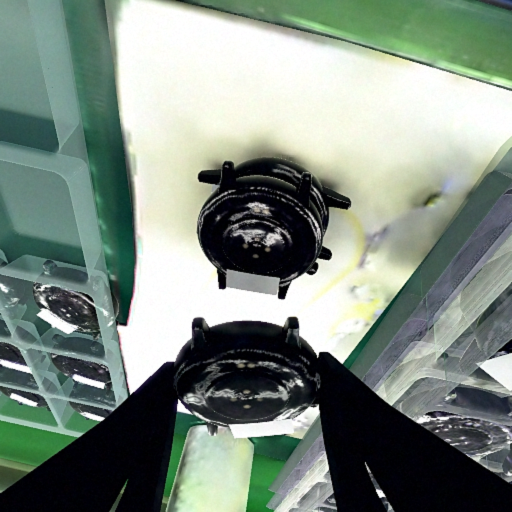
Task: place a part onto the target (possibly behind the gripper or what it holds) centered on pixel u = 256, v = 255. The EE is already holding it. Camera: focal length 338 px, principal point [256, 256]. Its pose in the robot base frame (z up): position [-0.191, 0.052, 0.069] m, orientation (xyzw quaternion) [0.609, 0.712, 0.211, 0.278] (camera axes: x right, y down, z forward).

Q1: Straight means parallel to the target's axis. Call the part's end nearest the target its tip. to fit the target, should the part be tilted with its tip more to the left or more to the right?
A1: right

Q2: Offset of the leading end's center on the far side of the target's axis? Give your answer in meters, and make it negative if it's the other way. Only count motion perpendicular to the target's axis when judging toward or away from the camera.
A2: +0.019

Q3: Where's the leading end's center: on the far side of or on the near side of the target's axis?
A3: Far side

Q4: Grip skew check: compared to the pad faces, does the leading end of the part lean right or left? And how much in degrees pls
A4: Right, 1 degree

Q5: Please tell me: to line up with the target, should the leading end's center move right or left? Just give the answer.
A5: Left

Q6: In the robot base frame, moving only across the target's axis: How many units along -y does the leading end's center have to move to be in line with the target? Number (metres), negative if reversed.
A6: +0.004

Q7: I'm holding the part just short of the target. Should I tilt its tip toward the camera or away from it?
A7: Toward the camera.

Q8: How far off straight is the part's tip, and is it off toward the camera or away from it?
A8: 5°, away from the camera

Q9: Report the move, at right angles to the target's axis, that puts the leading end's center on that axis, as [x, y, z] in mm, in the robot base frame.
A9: [-19.5, -3.5, 0.0]

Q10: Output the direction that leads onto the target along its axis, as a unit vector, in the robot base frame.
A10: [0.00, 0.00, -1.00]

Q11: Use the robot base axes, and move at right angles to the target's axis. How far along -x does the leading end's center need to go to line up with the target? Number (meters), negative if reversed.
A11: +0.019

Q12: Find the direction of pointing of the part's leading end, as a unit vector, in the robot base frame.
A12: [0.09, -0.14, -0.99]

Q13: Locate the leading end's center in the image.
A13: [247, 364]

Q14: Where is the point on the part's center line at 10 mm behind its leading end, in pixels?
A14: [247, 393]

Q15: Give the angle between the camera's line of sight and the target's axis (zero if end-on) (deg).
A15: 41 degrees

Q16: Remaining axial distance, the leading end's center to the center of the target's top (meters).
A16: 0.031 m

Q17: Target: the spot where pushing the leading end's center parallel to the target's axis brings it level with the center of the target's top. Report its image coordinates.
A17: [259, 294]
